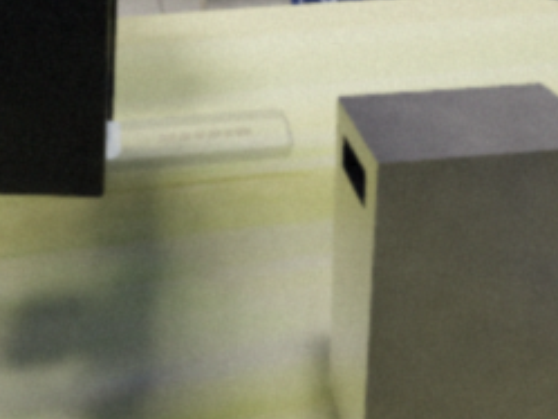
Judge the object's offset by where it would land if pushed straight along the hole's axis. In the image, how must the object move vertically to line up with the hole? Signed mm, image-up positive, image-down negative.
-8 mm
